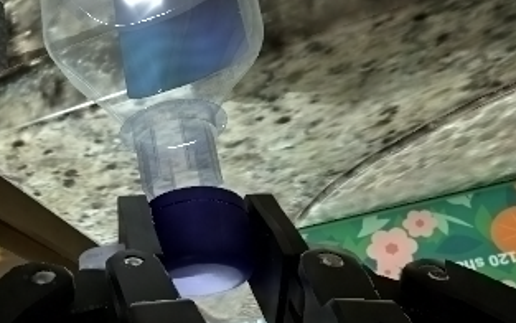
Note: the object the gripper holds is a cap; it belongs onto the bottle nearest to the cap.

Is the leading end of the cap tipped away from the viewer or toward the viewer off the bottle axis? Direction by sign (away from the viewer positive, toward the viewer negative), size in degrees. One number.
7
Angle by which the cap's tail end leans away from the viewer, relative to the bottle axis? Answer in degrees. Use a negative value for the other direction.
-7
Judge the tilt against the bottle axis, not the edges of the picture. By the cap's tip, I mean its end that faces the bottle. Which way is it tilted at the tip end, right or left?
right
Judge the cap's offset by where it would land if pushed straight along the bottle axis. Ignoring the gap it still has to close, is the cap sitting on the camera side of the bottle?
Yes
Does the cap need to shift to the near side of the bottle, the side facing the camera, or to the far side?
far
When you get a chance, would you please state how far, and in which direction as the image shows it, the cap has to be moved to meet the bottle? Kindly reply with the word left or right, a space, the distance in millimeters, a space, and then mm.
left 1.6 mm
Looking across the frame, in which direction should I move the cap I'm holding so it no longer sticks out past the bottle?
To the left.
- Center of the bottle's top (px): (183, 186)
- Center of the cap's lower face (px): (193, 212)
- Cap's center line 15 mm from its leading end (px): (198, 261)
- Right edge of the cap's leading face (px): (246, 206)
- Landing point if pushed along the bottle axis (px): (188, 182)
